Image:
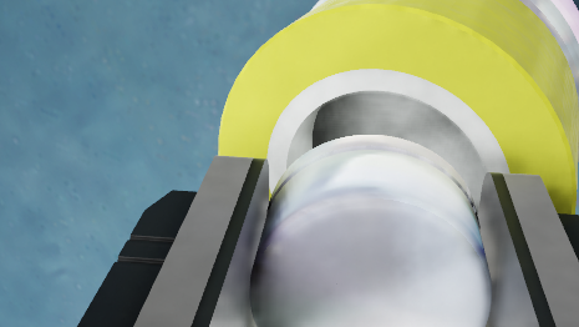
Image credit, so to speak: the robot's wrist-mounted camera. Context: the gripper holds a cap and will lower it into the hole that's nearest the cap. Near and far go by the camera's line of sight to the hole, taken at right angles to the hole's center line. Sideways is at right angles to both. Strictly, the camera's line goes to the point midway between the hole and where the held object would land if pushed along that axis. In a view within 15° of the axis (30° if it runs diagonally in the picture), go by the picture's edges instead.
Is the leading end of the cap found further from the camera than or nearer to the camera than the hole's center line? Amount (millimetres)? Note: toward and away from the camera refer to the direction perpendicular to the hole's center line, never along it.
further, 2.8 mm

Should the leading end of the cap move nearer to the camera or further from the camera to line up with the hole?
nearer

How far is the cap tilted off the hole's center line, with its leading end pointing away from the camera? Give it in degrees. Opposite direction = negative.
7

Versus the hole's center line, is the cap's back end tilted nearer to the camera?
yes

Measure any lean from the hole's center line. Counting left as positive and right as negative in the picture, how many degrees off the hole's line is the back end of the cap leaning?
-14°
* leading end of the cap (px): x=372, y=222
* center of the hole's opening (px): x=384, y=187
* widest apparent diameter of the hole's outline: 210 px
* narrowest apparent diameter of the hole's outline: 176 px
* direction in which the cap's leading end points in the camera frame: [0.02, -0.36, 0.93]
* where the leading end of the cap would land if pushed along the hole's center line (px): x=382, y=203
